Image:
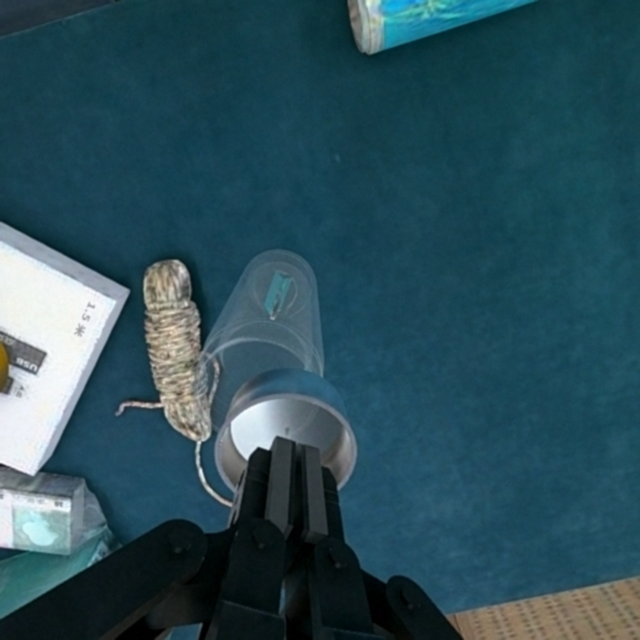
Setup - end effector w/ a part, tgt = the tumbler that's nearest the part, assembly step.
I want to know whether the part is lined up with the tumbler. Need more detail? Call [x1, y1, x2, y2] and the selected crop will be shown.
[150, 270, 470, 590]
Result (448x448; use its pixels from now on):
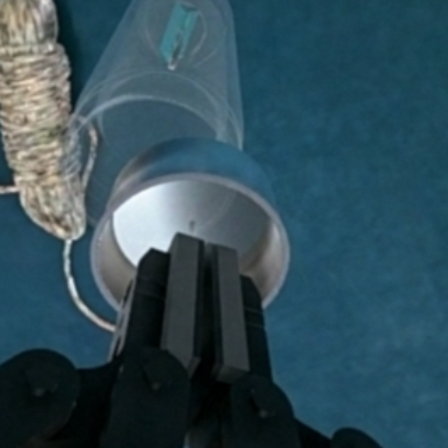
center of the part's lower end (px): [192, 210]
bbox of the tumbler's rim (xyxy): [69, 101, 229, 238]
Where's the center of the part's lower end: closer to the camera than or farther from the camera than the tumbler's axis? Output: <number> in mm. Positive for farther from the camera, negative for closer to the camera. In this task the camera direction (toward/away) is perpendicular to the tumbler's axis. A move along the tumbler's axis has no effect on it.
-9
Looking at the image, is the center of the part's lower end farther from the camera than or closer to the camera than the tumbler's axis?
closer
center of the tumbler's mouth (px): [150, 173]
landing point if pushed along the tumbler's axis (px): [196, 155]
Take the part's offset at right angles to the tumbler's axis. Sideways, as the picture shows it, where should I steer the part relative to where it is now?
Further left
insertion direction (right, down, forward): [-0.03, -0.36, 0.93]
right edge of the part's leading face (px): [273, 218]
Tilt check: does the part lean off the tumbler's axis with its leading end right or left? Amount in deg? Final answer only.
left, 1°
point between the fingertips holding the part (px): [190, 288]
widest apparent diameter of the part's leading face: 165 px
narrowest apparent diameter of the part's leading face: 139 px
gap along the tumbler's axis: 32 mm
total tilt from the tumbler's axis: 1°
